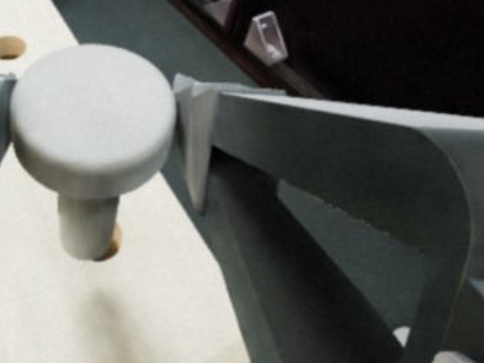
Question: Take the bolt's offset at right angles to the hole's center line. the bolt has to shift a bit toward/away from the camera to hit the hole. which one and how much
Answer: away, 10.5 mm
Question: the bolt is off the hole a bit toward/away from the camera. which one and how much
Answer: toward, 10.5 mm
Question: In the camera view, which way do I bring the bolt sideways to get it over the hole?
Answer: To the right
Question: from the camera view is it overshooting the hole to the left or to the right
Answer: to the left
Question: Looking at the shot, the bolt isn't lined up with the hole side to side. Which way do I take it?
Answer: Right
